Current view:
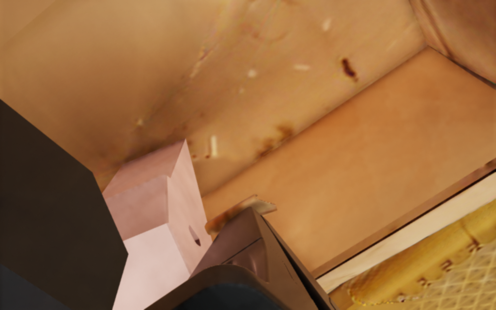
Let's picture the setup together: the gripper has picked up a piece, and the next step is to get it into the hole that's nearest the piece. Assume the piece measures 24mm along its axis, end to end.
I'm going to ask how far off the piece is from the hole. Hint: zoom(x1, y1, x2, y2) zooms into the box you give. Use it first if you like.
zoom(170, 170, 300, 300)
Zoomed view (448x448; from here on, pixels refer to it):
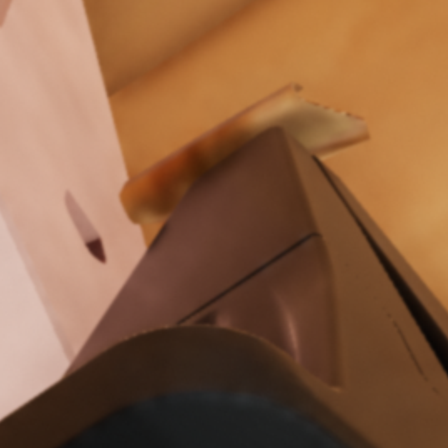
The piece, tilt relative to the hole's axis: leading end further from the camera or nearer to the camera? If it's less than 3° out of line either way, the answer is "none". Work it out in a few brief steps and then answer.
If it were straight, the piece would be seen about 76° from end-on
It's seen about 71° from end-on
Its back end leans 76 - 71 = 5° nearer to the camera, so its leading end points further from the camera
Final answer: further
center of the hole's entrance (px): (85, 230)
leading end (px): (125, 205)
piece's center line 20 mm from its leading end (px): (320, 124)
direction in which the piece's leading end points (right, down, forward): [-0.90, 0.40, 0.20]
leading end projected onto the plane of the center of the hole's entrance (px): (82, 222)
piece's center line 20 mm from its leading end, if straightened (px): (324, 124)
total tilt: 6°
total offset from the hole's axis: 0.8 mm
